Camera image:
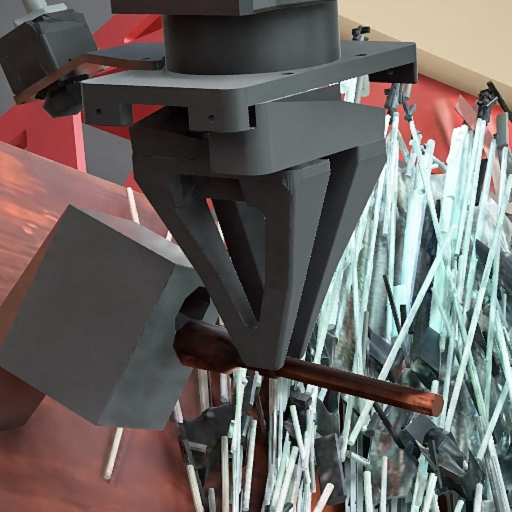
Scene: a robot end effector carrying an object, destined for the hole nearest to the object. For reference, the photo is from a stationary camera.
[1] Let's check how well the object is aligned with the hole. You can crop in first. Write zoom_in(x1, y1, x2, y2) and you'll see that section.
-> zoom_in(60, 212, 360, 512)
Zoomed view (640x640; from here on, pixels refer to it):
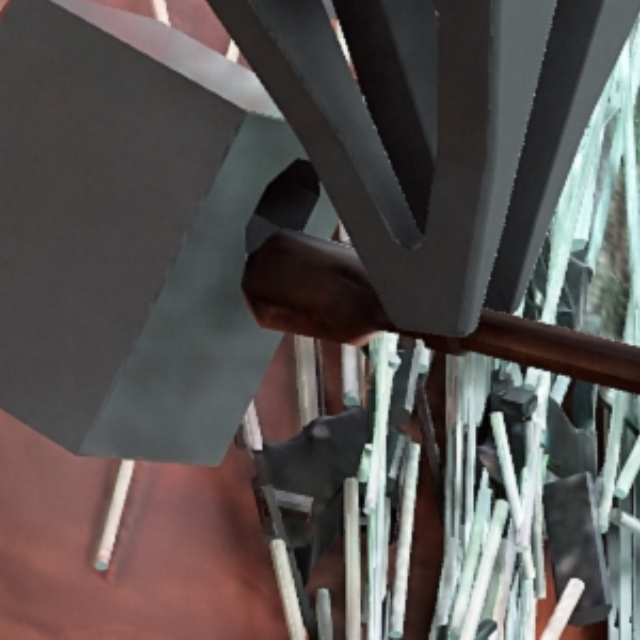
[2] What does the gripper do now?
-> Swing the object's tail end 13 degrees down in the image and 10 degrees away from the camera, pivoting on its leading end. Shift the object 10.4 mm up in the image and 8.9 mm away from the camera. Then push it straight in.
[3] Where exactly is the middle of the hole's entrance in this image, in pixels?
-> (282,212)
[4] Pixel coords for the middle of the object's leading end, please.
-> (264,274)
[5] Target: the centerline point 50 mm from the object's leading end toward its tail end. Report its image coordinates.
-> (517,340)
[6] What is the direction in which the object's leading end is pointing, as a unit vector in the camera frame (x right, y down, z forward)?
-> [-0.81, -0.18, 0.56]
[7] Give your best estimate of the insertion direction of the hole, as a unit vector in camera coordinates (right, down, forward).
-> [-0.79, -0.43, 0.44]
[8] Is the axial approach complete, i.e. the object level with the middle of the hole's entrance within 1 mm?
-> no
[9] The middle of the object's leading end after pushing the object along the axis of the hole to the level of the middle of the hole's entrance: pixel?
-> (230,255)
